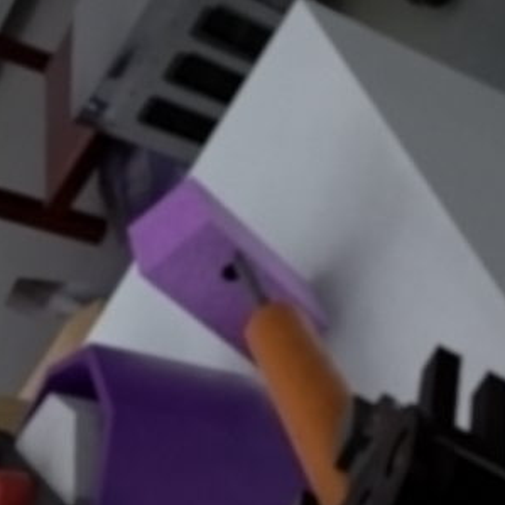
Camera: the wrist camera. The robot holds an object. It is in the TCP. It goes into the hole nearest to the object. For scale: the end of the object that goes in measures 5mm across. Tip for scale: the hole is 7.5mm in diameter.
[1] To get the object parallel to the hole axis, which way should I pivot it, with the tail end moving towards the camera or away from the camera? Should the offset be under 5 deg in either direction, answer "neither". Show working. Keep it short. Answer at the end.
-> Leading end at (236, 253)
50 mm back along its center line: (280, 337)
If it were straight, that would be at (282, 368)
The difference has a component of 26.0 px towards the camera
At about 2.73 px/mm, that's 26.0 / 2.73 = 9.5 mm
Its tail end leans asin(9.5 / 50) = 11° that way, so its leading end points away from the camera
Answer: Away
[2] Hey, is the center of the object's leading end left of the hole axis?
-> No
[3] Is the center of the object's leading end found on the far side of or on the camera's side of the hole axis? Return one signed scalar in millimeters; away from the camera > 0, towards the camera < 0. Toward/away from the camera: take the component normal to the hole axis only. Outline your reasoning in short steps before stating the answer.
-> Leading end at (236, 253), hole at (232, 271)
Gap along the axis ≈ 1.6 mm
Pushed straight in, it lands at (235, 250)
Its miss has a component of 18.9 px towards the camera
Scale that way ≈ 2.43 px/mm
Offset = 18.9 / 2.43 = 7.8 mm
Answer: -7.8
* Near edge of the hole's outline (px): (229, 263)
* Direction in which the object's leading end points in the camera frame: [-0.31, -0.23, 0.92]
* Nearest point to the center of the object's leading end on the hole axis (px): (234, 275)
